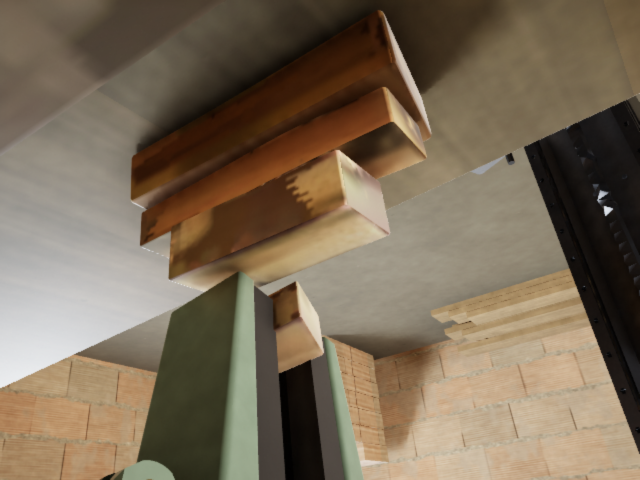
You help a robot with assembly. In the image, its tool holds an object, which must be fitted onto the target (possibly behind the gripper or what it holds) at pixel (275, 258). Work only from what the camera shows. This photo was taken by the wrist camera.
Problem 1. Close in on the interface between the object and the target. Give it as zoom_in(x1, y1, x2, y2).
zoom_in(110, 70, 490, 450)
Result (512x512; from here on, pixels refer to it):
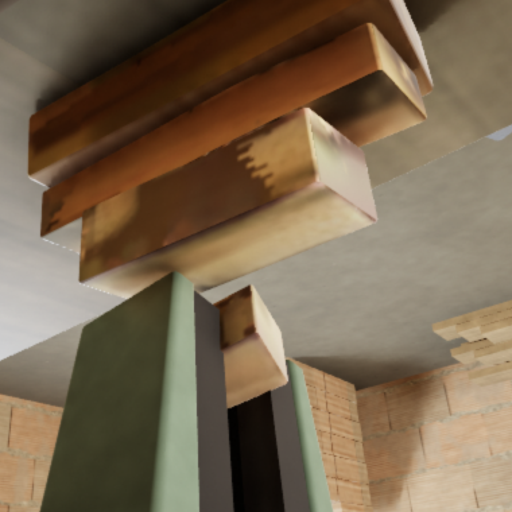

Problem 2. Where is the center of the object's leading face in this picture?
[222, 327]

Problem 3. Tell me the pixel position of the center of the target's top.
[223, 254]

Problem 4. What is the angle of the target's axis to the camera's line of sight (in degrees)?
62.2

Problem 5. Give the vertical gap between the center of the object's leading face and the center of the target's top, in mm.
3.9

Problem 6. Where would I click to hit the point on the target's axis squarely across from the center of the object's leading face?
[224, 276]

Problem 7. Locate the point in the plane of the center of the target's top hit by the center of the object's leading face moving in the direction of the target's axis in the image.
[221, 307]

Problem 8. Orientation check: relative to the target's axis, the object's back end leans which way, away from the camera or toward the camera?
Toward

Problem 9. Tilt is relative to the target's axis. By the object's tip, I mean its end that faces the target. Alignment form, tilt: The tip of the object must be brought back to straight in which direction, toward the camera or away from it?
The tip must be brought back 18.5° toward the camera.

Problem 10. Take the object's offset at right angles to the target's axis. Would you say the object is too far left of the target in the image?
Yes

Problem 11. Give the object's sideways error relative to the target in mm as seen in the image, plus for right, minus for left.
-0.9 mm

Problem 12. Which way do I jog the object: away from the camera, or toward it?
toward

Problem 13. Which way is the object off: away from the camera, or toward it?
away
